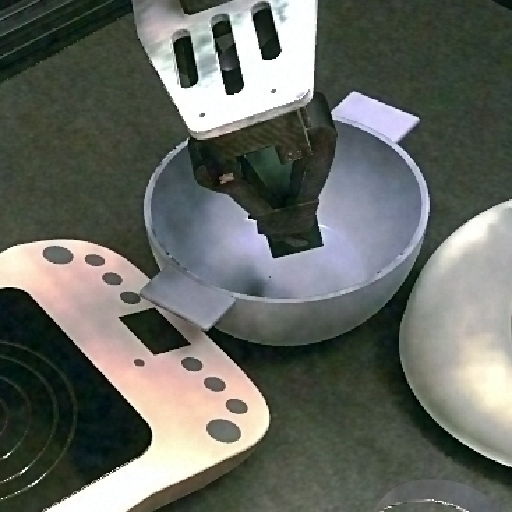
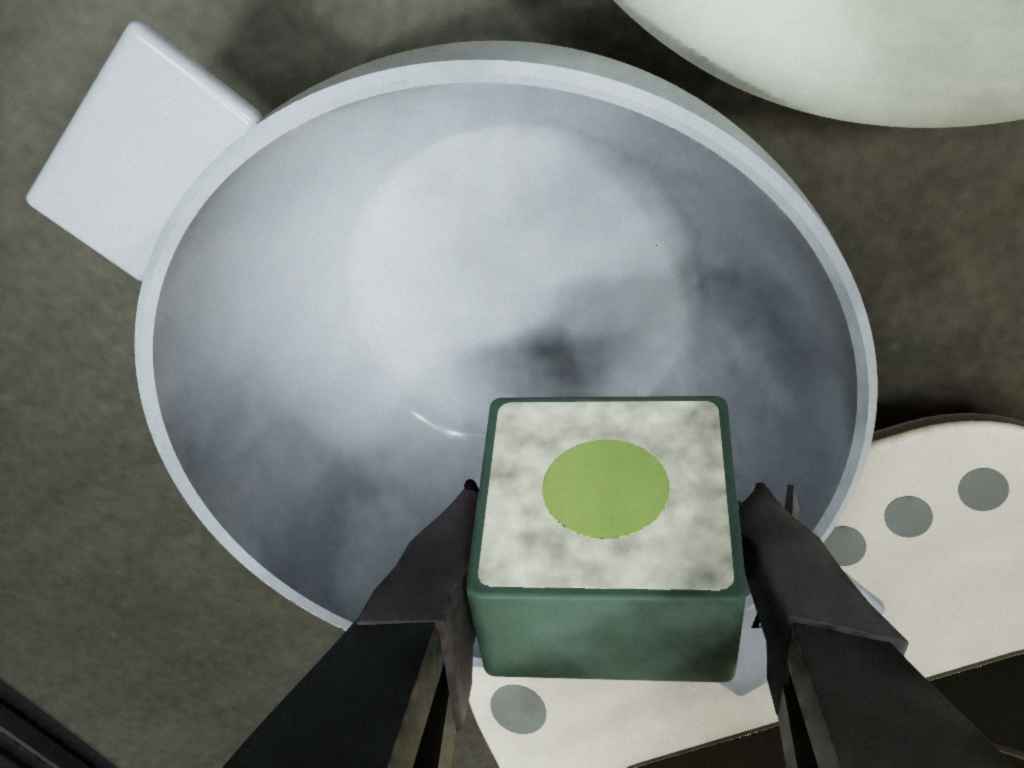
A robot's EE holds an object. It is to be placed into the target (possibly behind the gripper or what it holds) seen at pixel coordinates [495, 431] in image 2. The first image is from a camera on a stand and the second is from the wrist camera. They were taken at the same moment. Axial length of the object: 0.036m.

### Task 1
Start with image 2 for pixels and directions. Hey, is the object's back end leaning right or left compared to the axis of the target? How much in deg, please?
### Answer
Right, 1°

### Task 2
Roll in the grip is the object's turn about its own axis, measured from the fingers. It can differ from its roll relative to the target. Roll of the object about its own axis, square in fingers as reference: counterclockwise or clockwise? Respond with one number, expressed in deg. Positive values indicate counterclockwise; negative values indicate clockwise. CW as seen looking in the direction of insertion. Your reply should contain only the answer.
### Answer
0

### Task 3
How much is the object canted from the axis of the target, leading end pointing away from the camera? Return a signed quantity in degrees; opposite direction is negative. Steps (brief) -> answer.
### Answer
If it were straight, the object would be seen about 38° from end-on
It's seen about 48° from end-on
Its back end leans 48 - 38 = 10° away from the camera, so its leading end points towards the camera
=> -10

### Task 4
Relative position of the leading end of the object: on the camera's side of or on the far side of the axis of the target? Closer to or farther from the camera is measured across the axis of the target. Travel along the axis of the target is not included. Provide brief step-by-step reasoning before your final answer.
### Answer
Image 2: leading end at (608, 441), target at (495, 431)
Image 1: leading end at (291, 224), target at (284, 199)
Let g be the gap along the axis, d the offset away from image 2's camera, and s the offset to the right in image 2
s ≈ 18.6 mm
In image 2 it looks -1.6 mm out along the axis: 0.61 g + 0.79 d - 0.07 s = -1.6
In image 1 it looks 3.0 mm across the axis (right is positive): -1.0 d + 0.03 s = 3.0
Solving: g = 2.7 mm, d = -2.4 mm
=> Camera's side
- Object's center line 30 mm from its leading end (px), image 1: (278, 174)
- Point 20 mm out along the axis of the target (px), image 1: (284, 164)
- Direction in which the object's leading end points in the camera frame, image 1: [0.31, 0.64, 0.70]
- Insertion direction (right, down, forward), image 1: [0.12, 0.68, 0.73]
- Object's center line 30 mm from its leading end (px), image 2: (606, 601)
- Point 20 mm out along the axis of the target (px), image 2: (481, 512)
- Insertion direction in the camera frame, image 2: [0.09, -0.56, 0.82]
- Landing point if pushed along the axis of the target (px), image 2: (608, 431)
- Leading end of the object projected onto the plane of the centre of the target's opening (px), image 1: (291, 229)
